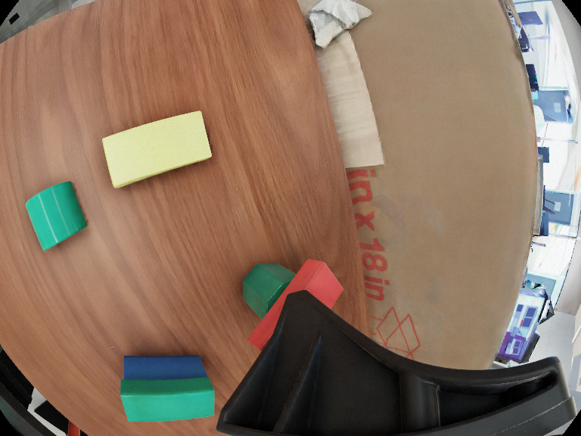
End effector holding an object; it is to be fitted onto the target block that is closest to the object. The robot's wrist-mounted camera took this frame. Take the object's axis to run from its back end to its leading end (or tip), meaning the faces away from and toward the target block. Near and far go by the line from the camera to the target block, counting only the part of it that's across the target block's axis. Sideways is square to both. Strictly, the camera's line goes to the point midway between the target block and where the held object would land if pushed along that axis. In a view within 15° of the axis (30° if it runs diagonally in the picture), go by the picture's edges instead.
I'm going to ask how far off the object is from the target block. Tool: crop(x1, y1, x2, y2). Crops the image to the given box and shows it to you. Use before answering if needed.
crop(220, 240, 350, 370)
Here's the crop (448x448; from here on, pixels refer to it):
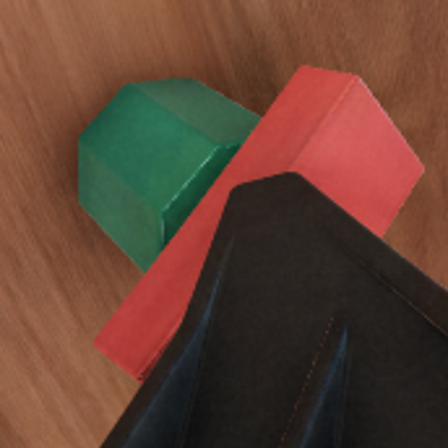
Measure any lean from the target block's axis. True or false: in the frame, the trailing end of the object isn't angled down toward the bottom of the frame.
True
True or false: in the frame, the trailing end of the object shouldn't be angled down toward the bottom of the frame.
False
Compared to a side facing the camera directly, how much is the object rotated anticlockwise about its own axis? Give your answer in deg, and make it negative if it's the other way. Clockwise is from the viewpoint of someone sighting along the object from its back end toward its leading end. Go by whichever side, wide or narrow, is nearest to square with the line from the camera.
-13
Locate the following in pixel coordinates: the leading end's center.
(245, 241)
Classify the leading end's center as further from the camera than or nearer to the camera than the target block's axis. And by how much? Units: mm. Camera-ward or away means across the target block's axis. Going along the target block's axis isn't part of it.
5.9 mm nearer
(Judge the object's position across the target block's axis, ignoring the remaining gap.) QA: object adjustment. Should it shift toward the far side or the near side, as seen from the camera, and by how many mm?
Far side, 5.9 mm
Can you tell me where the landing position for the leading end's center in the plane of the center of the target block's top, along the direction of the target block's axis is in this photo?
(224, 225)
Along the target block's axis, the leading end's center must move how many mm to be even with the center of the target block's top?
6.9 mm
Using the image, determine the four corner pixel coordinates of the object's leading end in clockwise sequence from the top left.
(299, 62), (371, 153), (191, 409), (87, 342)
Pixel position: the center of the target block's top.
(249, 232)
